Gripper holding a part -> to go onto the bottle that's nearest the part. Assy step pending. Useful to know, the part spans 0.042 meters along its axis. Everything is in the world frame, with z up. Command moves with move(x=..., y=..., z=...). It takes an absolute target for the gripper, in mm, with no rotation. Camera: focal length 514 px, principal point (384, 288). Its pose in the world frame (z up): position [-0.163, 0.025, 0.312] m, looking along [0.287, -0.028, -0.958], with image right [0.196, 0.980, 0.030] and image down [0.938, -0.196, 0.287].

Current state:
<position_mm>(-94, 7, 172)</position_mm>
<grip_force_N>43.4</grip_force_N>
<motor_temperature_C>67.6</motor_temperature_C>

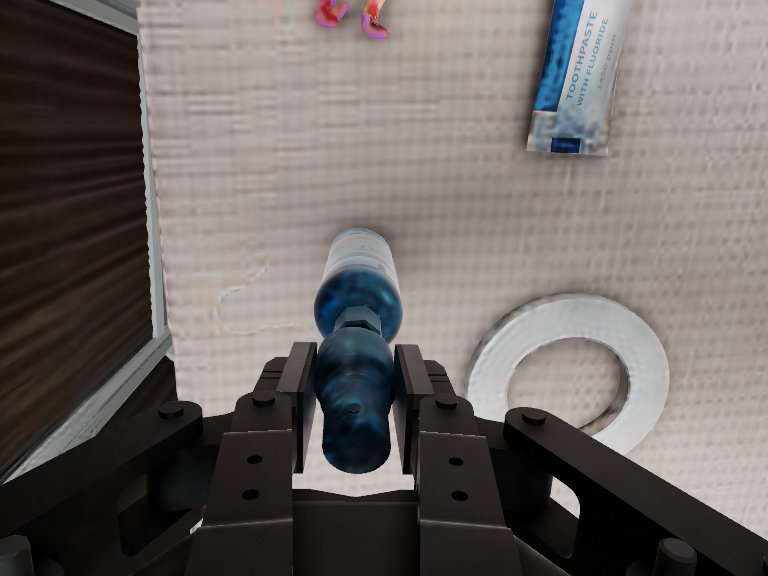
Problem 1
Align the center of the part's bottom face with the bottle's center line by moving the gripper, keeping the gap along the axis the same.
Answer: move(x=-89, y=6, z=172)

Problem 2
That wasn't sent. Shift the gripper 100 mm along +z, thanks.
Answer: move(x=-94, y=7, z=272)
